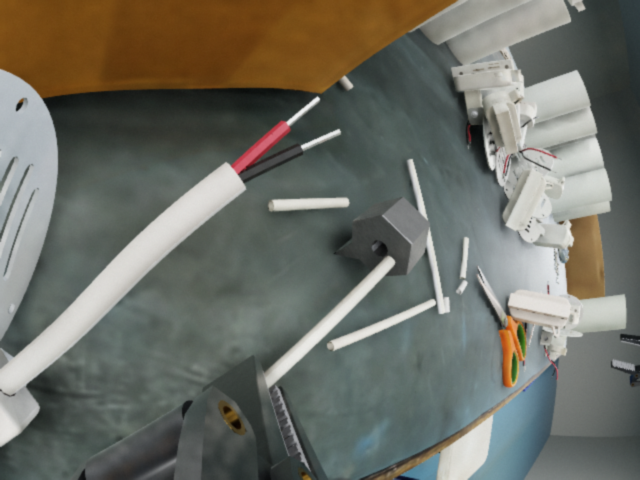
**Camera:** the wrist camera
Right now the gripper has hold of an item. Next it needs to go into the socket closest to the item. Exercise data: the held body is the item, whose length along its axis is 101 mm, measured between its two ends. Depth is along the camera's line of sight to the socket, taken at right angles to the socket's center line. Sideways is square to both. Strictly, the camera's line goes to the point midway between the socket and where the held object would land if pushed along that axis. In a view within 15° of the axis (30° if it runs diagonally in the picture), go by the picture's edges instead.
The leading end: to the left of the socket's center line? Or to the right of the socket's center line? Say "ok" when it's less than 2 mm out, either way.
Right
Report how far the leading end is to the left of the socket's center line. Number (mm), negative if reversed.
-7
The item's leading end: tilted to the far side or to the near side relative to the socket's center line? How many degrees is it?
Near side, 11 deg
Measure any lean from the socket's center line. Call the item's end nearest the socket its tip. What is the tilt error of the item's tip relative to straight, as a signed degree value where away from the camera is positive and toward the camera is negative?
-11°
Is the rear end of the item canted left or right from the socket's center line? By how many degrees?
Left, 1 deg
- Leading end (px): (390, 260)
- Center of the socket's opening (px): (379, 248)
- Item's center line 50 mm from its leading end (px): (311, 339)
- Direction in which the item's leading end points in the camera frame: [0.69, -0.56, 0.46]
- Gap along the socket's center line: 1 mm
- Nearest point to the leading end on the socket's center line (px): (377, 250)
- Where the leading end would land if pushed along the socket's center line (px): (391, 258)
